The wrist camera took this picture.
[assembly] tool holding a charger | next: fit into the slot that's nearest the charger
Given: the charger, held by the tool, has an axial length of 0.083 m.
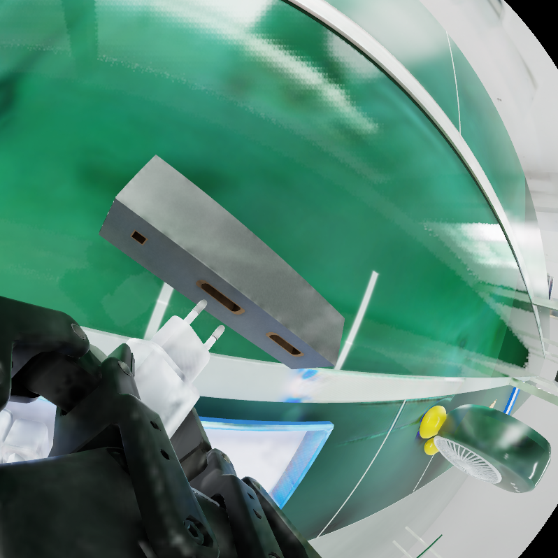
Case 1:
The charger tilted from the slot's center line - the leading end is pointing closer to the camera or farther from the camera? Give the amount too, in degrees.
5° farther
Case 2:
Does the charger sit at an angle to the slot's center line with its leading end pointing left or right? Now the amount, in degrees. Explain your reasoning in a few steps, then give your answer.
Leading end at (214, 313)
50 mm back along its center line: (153, 385)
If it were straight, that would be at (175, 400)
The difference has a component of 25.3 px left
At about 2.13 px/mm, that's 25.3 / 2.13 = 11.9 mm
Its back end leans asin(11.9 / 50) = 14° that way, so its leading end points right
Final answer: 14° right
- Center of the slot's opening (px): (220, 297)
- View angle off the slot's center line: 62°
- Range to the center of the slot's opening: 15.7 cm
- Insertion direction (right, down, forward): [0.38, -0.79, 0.49]
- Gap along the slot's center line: 10.3 mm
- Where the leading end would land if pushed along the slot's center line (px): (221, 298)
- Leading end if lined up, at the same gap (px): (214, 313)
